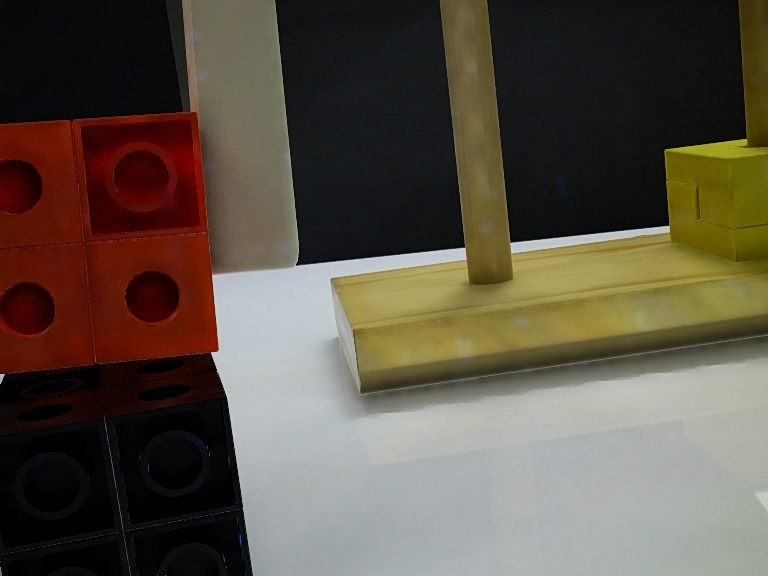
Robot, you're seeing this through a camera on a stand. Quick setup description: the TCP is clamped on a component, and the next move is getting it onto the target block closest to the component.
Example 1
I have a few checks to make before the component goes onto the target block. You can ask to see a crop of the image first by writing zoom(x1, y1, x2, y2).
zoom(0, 126, 450, 576)
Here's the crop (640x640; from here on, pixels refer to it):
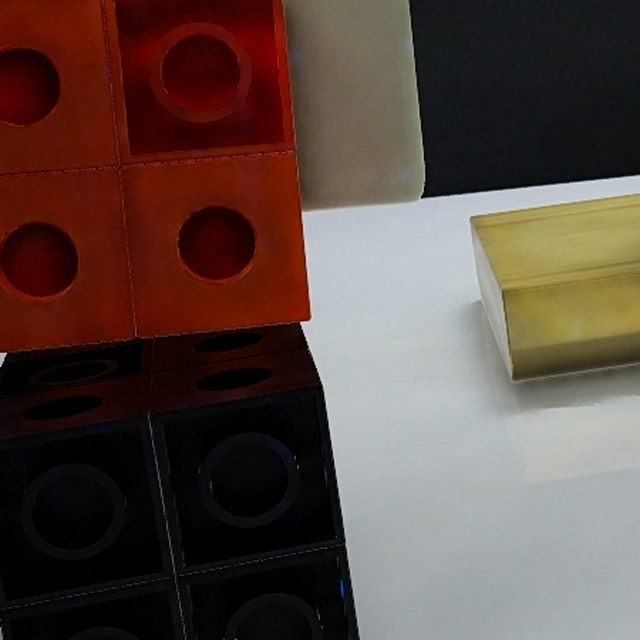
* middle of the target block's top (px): (151, 354)
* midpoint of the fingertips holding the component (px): (138, 226)
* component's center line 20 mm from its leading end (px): (131, 153)
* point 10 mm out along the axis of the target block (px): (138, 277)
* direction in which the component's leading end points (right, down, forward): [0.08, 0.99, 0.08]
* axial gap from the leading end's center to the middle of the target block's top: 5 mm
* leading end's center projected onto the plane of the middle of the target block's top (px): (154, 348)
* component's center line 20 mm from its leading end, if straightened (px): (121, 155)

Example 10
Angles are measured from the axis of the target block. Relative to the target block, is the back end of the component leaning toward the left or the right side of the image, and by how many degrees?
Toward the right side, 4 degrees

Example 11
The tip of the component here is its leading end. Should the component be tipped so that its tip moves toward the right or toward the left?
Its tip should move toward the right.

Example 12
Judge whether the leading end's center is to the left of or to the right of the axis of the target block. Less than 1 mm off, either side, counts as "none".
none

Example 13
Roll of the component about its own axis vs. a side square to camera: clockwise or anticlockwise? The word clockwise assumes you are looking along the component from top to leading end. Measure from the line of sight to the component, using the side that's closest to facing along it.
clockwise

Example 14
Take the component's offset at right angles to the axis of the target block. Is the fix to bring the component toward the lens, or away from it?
Toward the lens, 3 mm.

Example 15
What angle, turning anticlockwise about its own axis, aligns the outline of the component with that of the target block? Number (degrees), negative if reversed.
1

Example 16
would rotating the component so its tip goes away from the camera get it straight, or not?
yes

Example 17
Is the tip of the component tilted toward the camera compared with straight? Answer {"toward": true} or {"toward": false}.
{"toward": true}
